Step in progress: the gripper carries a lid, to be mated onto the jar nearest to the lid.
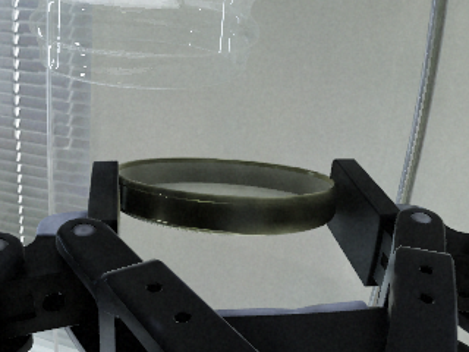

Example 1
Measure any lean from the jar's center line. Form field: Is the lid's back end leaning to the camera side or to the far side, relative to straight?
The back end leans 15° to the camera side.
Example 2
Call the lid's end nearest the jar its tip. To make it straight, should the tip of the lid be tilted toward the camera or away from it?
The tip should be tilted 15° toward the camera.
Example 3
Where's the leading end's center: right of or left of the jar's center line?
right
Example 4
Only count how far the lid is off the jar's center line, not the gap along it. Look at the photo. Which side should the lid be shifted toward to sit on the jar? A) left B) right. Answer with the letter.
A
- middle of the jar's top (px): (142, 60)
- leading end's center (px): (225, 173)
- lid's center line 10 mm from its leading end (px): (223, 206)
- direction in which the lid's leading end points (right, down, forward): [0.05, -1.00, -0.07]
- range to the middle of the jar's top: 15.9 cm
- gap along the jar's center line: 32 mm
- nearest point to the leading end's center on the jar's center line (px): (137, 164)
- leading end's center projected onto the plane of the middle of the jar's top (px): (236, 69)
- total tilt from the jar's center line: 15°
